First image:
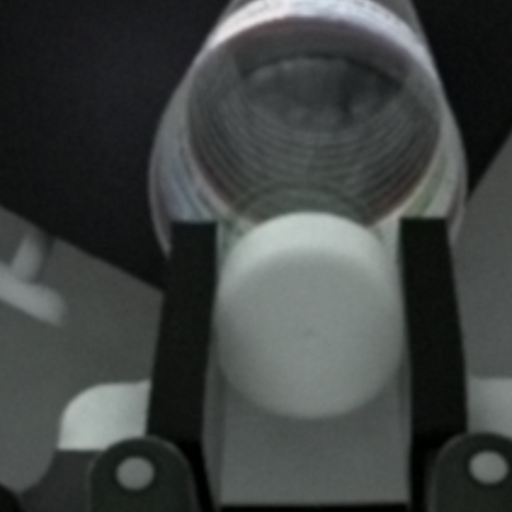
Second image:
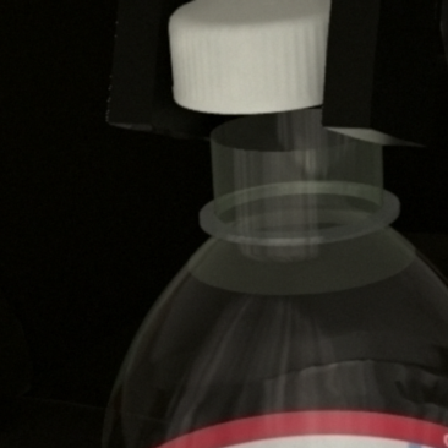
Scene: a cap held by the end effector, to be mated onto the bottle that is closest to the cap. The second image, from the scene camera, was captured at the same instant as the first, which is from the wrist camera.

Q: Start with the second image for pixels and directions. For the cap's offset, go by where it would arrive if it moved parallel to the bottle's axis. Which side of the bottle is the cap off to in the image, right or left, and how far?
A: Left, 2.7 mm

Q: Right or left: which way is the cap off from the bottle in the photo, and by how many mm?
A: Left, 2.7 mm

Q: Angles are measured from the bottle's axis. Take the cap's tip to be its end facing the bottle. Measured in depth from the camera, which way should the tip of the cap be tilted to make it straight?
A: Toward the camera
